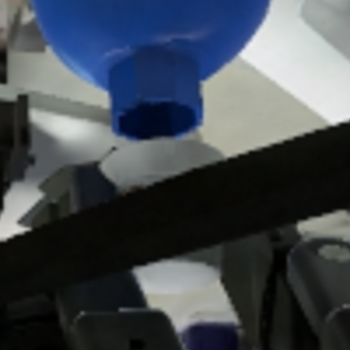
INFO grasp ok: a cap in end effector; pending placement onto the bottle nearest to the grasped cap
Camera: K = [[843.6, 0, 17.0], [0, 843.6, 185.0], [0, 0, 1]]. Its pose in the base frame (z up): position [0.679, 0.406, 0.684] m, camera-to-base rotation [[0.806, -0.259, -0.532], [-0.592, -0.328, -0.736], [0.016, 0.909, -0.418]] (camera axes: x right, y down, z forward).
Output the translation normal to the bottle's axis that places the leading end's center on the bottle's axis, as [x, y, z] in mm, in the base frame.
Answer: [-1.8, -3.4, 0.0]
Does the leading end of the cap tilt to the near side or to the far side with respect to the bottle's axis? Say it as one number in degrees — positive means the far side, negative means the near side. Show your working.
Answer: If it were straight, the cap would be seen about 65° from end-on
It's seen about 65° from end-on
Its back end leans 65 - 65 = 0°
Answer: 0
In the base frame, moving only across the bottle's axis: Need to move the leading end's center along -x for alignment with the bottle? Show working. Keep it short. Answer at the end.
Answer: Move right ≈ -0.2 mm, along [0.91, -0.42, 0.00]
Move to the far side ≈ 3.9 mm, along [-0.42, -0.91, 0.00]
x: -0.2 × 0.91 + 3.9 × -0.42 = -1.8 mm
Answer: yes
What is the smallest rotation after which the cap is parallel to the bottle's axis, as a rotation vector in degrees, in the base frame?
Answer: [0, 1, 0]
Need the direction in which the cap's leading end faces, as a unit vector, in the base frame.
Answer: [0.01, -0.01, -1.00]
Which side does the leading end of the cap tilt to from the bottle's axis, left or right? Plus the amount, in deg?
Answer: right, 1°
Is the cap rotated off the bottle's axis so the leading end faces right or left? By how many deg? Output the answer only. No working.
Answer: right, 1°
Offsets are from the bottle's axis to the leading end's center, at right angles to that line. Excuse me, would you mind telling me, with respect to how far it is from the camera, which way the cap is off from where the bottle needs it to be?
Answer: Too near the camera
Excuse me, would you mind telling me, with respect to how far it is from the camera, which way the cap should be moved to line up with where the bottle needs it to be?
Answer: Farther from the camera
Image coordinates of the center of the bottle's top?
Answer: [157, 121]
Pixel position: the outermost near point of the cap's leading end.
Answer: [159, 136]
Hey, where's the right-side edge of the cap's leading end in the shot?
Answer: [228, 160]
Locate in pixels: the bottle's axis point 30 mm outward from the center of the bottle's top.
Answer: [170, 258]
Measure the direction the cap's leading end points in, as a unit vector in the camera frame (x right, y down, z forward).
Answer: [0.00, -0.91, 0.41]
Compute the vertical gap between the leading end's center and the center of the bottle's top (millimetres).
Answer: 12.1 mm
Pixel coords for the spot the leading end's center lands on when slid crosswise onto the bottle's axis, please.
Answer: [162, 173]
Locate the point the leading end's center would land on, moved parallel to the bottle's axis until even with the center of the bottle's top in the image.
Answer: [157, 112]
